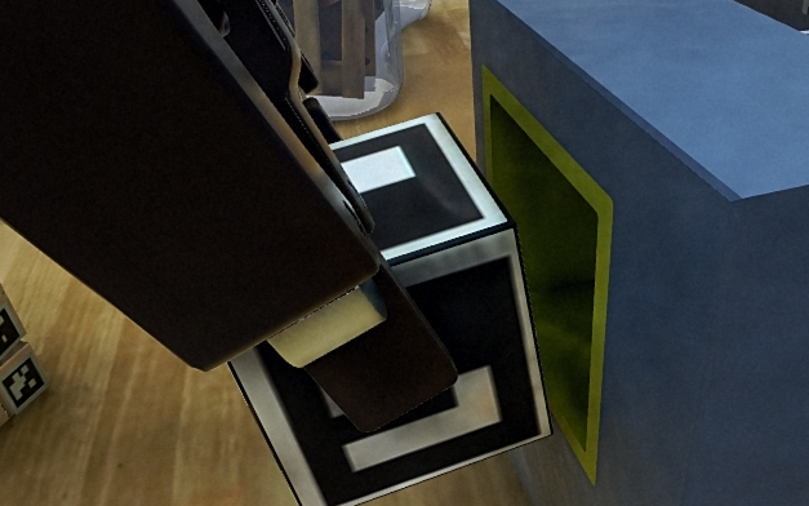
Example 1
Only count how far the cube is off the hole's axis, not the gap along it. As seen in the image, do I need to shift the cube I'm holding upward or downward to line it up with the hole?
downward
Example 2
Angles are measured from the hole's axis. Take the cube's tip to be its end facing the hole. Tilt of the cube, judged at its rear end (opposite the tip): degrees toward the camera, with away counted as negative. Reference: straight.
-5°
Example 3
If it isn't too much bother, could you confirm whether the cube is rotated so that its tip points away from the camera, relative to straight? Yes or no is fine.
No
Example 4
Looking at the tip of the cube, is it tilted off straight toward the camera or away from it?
Toward
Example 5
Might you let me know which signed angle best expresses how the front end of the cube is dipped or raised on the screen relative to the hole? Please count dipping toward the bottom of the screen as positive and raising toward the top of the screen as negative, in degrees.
-6°
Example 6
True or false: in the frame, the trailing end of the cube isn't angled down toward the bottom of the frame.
False
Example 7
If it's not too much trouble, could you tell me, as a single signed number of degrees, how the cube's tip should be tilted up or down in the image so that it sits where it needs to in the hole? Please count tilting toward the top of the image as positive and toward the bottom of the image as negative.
-6°
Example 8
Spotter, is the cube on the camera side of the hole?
No
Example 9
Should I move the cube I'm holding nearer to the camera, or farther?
I should move it nearer.
